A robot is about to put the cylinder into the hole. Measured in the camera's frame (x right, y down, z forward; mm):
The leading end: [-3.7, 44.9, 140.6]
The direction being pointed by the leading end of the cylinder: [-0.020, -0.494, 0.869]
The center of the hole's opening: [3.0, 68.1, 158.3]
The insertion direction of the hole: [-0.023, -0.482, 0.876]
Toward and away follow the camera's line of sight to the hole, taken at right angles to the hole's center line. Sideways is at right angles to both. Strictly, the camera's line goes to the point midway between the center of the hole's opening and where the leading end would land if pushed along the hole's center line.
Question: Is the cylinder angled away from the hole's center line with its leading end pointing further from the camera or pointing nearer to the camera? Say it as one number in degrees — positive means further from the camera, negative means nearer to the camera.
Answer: -1
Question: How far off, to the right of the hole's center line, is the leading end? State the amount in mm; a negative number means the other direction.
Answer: -6.4
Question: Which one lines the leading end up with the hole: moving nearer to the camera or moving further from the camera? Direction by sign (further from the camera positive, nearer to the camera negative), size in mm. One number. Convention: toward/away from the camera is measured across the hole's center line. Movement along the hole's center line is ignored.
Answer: 29.0
